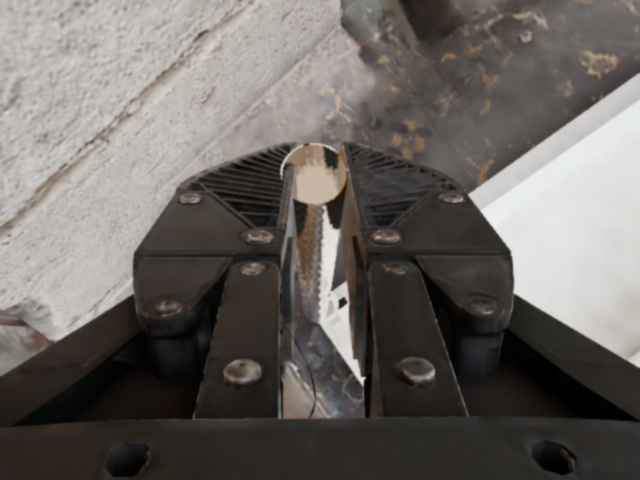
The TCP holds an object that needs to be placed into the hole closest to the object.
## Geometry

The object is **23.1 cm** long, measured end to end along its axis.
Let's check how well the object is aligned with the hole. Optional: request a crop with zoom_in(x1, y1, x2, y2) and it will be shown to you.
zoom_in(270, 250, 370, 350)
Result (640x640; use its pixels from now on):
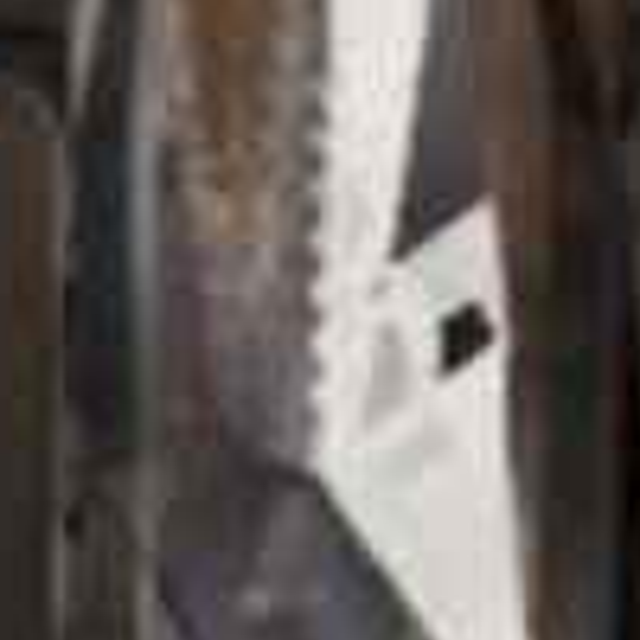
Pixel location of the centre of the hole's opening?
(341, 350)
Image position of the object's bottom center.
(292, 385)
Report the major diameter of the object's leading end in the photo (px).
153 px
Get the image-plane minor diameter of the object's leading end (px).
152 px
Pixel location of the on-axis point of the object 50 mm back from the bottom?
(292, 308)
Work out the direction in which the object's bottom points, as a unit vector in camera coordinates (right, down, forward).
[-0.01, 0.26, 0.96]
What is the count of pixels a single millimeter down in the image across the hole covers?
9.7
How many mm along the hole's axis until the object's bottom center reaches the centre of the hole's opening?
Can't tell exactly when looking along the axis: roughly 0 to 36 mm. A side view would help.
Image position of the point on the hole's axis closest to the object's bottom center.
(341, 346)
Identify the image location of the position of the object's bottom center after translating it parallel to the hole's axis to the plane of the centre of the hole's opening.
(293, 388)
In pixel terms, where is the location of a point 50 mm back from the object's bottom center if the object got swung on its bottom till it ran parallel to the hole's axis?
(289, 344)
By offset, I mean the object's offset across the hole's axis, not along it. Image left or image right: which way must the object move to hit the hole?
Image right
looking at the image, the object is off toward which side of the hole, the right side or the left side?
the left side
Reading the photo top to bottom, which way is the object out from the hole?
Toward the bottom
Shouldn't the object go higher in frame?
Yes
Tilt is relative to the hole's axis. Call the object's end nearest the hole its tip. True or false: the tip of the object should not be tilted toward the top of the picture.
False
